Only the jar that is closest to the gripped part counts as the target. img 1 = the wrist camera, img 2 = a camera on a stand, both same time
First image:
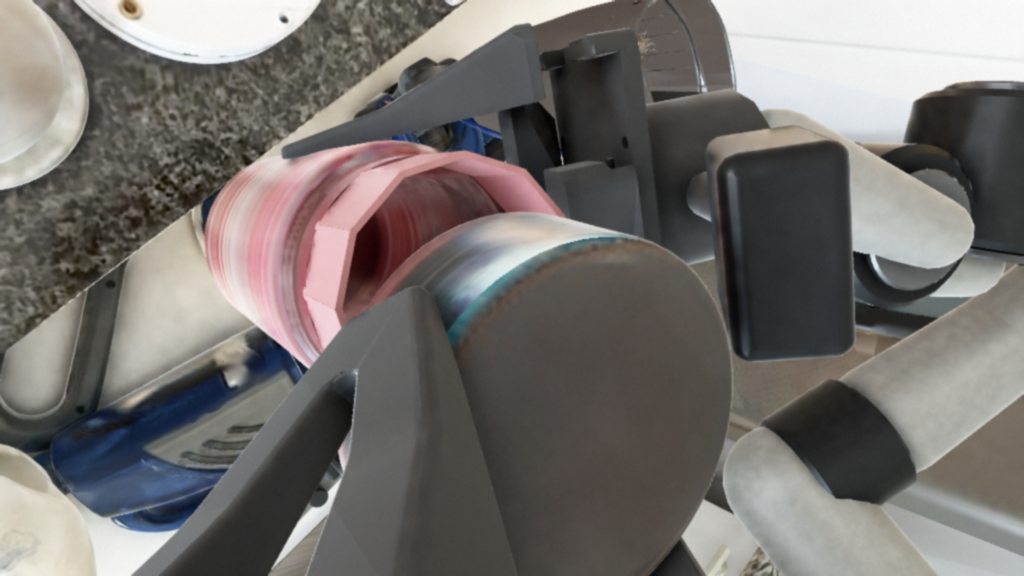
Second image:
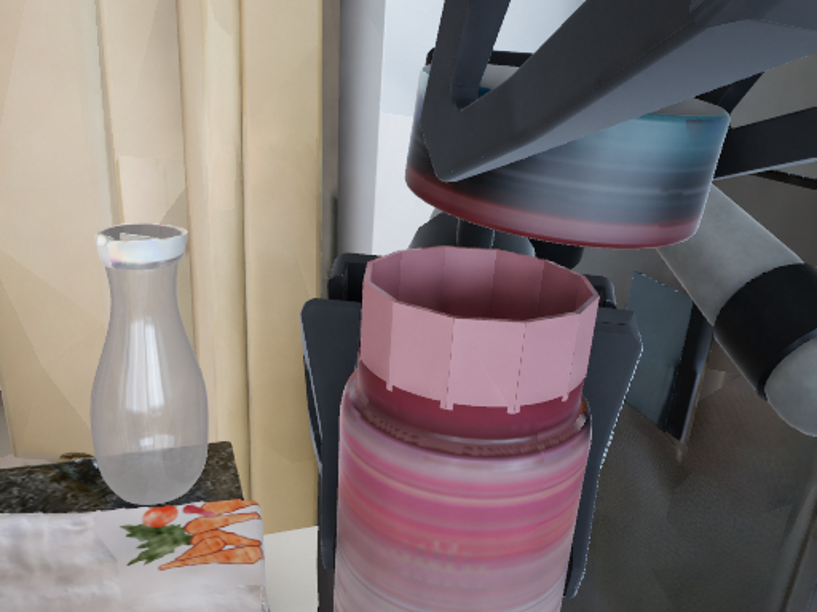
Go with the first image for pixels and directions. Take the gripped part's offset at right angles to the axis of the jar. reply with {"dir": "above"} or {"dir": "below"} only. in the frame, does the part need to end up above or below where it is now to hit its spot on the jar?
{"dir": "above"}
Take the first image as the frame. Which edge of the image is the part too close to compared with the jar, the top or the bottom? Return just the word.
bottom
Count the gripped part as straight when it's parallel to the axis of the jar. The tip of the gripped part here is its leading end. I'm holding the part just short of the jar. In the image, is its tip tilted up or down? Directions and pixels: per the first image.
Up
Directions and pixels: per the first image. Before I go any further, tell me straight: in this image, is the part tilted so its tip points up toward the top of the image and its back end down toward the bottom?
Yes
